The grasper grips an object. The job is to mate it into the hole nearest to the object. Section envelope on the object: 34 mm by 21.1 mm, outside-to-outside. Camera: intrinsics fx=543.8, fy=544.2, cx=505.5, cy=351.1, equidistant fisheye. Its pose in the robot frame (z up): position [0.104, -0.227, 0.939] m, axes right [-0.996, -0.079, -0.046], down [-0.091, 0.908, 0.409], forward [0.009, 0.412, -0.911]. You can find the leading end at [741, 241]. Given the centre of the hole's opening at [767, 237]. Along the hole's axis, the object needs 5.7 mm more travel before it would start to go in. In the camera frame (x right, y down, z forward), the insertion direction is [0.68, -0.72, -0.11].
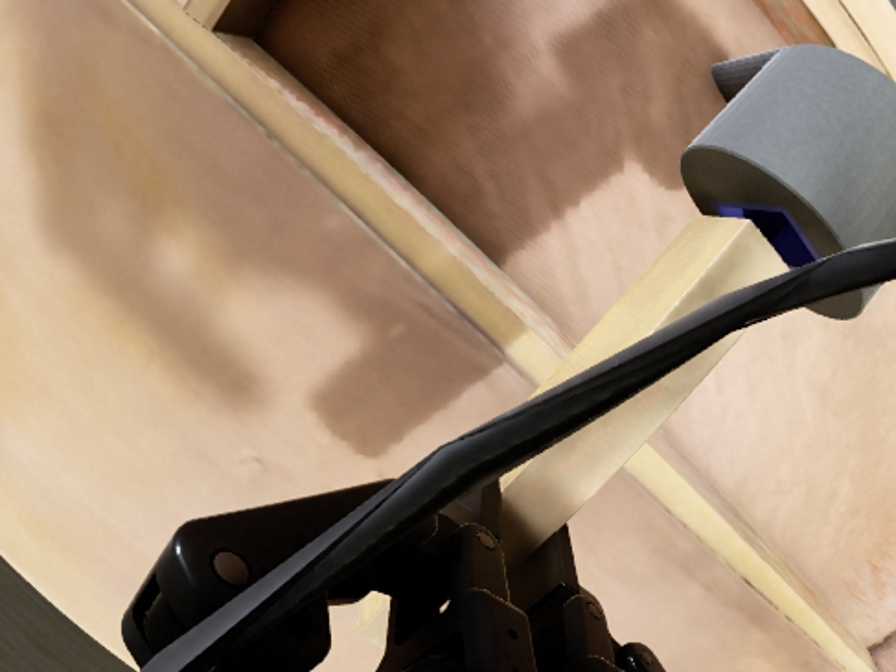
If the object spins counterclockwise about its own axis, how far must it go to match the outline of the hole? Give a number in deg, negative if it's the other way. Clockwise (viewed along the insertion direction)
-2

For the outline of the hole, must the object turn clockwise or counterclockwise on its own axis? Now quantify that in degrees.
2 degrees clockwise

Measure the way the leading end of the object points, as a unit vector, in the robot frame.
[-0.60, -0.77, -0.22]

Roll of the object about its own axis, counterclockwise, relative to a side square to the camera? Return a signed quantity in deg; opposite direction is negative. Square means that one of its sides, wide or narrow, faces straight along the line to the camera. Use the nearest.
-25

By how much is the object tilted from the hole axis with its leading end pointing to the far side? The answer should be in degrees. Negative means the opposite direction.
-1

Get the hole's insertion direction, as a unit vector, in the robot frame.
[-0.61, -0.76, -0.22]

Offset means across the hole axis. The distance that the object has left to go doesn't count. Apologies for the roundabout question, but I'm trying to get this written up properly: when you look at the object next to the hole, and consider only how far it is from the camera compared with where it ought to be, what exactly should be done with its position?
Move it closer to the camera

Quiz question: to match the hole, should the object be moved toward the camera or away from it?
Toward it

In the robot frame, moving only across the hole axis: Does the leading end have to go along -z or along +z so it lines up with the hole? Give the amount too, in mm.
4.3 mm +z

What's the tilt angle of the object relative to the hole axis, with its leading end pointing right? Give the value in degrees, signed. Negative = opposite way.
-1

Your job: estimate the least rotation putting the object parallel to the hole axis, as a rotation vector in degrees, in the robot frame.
[0, 0, -1]
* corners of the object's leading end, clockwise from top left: [694, 214], [750, 217], [794, 274], [734, 260]
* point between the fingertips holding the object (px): [500, 507]
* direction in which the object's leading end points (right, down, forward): [0.67, -0.74, -0.12]
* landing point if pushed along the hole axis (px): [753, 228]
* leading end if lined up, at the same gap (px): [756, 251]
